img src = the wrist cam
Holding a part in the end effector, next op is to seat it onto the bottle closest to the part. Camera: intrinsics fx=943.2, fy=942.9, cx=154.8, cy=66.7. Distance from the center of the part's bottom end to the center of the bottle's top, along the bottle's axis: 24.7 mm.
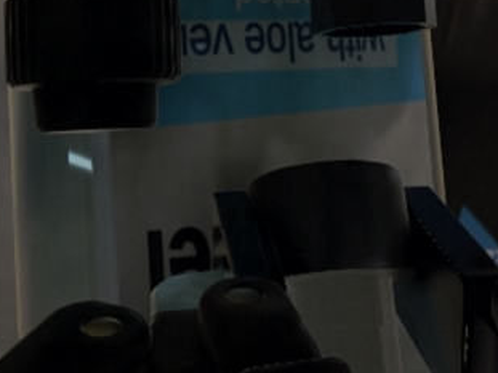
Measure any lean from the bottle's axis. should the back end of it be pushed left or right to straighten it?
left

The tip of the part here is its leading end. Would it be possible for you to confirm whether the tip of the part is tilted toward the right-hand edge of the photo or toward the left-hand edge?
It is tilted toward the left-hand edge.

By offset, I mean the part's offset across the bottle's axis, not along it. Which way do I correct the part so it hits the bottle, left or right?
right

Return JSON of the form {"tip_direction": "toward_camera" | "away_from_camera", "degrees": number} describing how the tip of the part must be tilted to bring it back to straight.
{"tip_direction": "toward_camera", "degrees": 16}

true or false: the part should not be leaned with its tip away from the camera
true
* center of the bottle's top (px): (374, 31)
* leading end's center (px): (322, 179)
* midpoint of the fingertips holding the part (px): (316, 239)
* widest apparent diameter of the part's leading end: 155 px
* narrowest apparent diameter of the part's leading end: 36 px
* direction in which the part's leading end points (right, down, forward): [-0.06, -0.93, 0.36]
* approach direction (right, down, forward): [-0.05, -0.99, 0.09]
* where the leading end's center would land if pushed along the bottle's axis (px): (313, 35)
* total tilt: 16 degrees
